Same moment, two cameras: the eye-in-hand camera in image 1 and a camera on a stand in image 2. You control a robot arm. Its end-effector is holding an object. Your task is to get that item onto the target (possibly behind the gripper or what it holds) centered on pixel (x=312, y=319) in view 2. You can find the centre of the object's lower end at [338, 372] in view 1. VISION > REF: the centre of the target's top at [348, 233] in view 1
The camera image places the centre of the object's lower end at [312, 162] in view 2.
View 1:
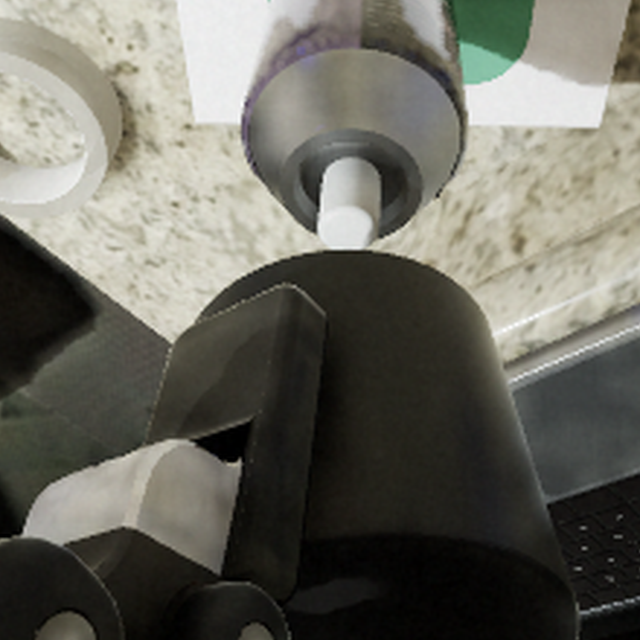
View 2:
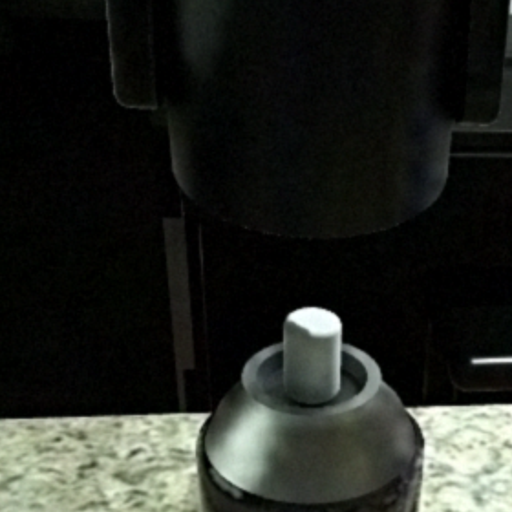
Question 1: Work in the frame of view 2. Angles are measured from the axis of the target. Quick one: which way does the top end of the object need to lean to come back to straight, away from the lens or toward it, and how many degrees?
Away from the lens, 8°
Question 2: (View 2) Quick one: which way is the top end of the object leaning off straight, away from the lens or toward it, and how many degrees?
Toward the lens, 8°
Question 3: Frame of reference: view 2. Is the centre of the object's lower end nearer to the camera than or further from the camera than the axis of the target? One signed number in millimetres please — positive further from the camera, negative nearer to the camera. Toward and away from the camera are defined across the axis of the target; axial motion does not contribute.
0.4
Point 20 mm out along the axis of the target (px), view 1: [344, 307]
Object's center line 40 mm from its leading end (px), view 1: [360, 604]
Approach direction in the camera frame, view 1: [0.06, -0.68, 0.73]
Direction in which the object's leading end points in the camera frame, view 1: [-0.05, -0.62, 0.78]
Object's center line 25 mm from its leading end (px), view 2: [312, 34]
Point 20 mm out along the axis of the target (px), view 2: [312, 232]
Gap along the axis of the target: 34.5 mm
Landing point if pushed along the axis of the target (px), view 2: [312, 318]
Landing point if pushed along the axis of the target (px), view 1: [346, 234]
